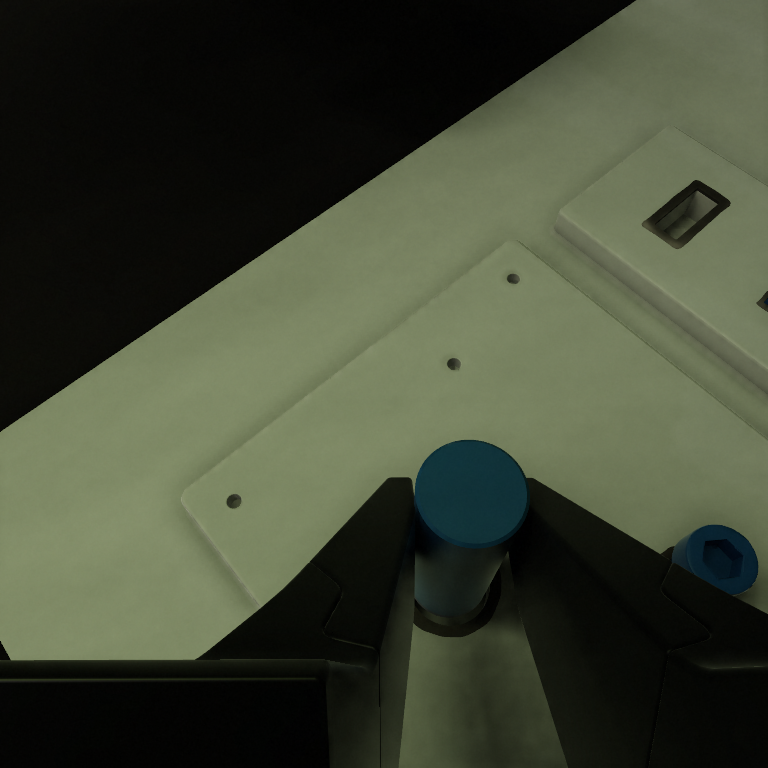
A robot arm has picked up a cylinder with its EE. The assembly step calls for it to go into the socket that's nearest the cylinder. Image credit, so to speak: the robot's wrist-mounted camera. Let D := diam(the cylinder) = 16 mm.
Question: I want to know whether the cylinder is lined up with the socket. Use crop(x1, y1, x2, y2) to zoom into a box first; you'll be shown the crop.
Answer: crop(270, 440, 520, 690)
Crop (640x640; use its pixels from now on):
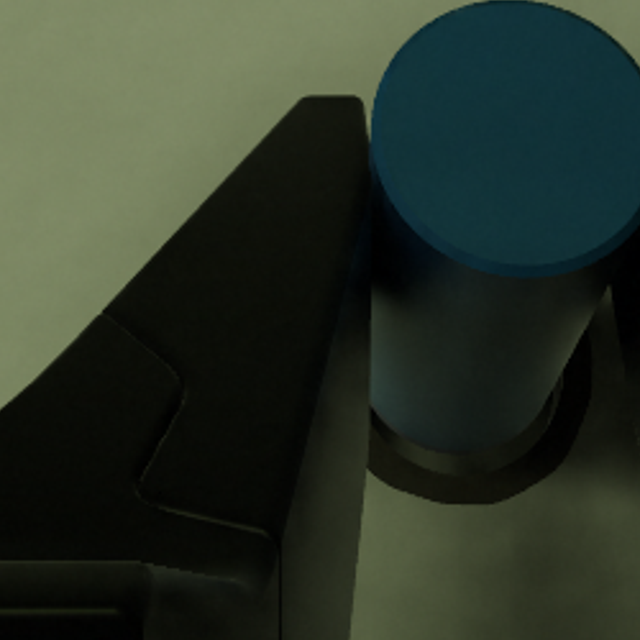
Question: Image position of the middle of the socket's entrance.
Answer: (458, 365)
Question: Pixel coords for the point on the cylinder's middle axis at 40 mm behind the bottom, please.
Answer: (502, 184)
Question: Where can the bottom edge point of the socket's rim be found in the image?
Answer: (463, 476)
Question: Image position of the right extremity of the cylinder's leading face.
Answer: (554, 351)
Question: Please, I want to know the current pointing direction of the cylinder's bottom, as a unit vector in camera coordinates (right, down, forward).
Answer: [0.01, 0.50, 0.86]
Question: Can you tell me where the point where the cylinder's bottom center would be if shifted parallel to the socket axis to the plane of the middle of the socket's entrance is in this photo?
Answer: (451, 361)
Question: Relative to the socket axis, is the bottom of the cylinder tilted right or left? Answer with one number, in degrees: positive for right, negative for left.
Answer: -1
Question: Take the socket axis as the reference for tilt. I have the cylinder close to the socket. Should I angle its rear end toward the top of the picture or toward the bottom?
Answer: Bottom
